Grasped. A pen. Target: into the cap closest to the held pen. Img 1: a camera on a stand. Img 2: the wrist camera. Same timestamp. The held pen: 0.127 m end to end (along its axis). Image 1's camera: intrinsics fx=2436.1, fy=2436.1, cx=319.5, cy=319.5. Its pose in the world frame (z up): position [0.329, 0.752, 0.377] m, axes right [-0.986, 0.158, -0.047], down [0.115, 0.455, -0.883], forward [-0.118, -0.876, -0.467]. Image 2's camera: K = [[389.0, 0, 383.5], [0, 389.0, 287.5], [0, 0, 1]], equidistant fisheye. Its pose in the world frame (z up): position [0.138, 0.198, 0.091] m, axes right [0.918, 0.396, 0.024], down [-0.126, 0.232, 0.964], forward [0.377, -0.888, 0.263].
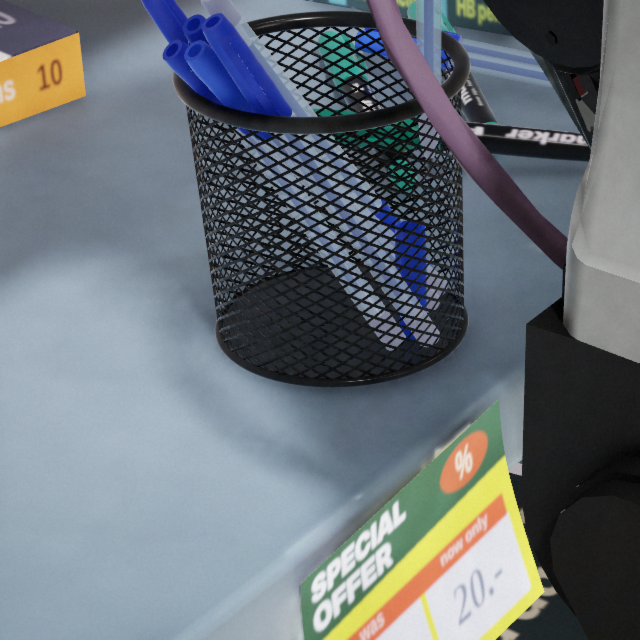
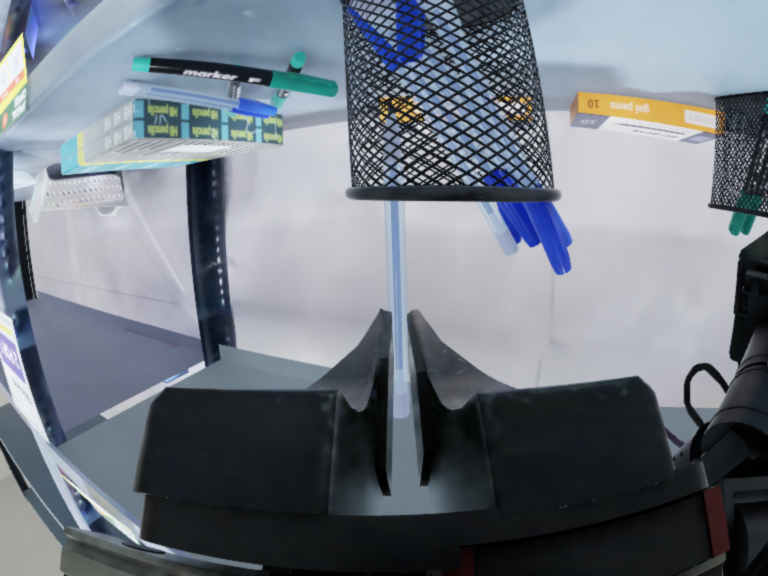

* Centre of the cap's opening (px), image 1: (410,225)
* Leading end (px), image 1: (429,173)
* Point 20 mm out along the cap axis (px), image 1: (408,168)
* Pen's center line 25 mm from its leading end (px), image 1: (429,101)
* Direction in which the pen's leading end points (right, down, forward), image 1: [0.03, 0.86, 0.51]
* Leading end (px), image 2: (390,99)
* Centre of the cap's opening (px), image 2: (409,59)
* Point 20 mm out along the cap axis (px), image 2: (411,108)
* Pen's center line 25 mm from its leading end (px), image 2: (392,163)
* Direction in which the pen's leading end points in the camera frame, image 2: [-0.04, -0.98, -0.21]
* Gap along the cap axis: 16.3 mm
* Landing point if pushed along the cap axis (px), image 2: (389,59)
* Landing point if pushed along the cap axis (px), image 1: (430,219)
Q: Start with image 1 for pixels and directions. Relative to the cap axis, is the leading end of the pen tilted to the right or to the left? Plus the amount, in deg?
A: Left, 1 degree
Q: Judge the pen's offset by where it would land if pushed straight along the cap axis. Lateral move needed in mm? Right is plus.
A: -6.6 mm
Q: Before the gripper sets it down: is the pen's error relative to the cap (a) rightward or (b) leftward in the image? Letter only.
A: a
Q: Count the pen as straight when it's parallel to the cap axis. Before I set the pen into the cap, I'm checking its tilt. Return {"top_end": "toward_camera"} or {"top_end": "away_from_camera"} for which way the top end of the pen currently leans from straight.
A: {"top_end": "toward_camera"}
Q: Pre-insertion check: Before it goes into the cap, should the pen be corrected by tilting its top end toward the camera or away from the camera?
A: Its top end should be tilted 3° away from the camera.
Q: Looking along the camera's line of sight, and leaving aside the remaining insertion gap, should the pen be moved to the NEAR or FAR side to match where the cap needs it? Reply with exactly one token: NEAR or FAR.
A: NEAR
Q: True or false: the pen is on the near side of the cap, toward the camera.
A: False
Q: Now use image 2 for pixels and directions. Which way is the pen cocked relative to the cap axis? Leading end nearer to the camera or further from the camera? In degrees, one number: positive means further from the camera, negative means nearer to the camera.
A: 3
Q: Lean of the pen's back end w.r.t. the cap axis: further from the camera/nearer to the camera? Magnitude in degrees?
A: Nearer, 3 degrees
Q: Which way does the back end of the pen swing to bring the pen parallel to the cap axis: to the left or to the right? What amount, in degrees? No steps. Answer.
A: Left, 1 degree
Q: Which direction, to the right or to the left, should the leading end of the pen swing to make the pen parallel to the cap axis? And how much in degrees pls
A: Right, 1 degree
